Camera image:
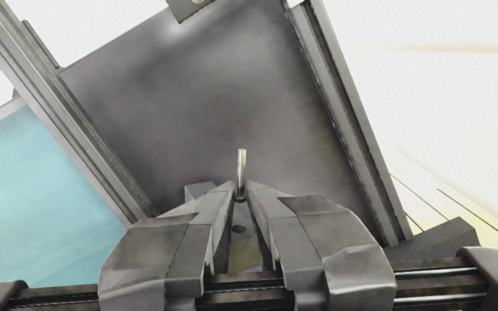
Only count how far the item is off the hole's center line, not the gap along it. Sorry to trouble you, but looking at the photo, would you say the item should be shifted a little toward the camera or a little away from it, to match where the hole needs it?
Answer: away
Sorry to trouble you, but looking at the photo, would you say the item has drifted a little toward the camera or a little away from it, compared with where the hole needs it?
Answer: toward
